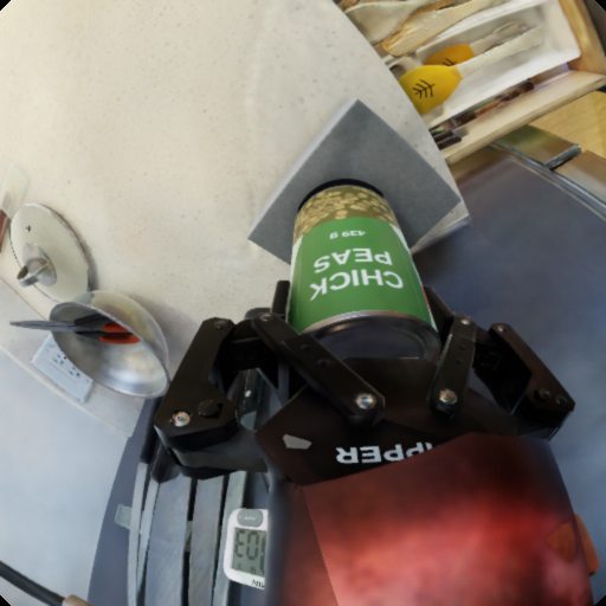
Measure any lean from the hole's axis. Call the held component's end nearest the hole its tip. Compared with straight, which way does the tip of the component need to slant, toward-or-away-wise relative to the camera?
Away from the camera
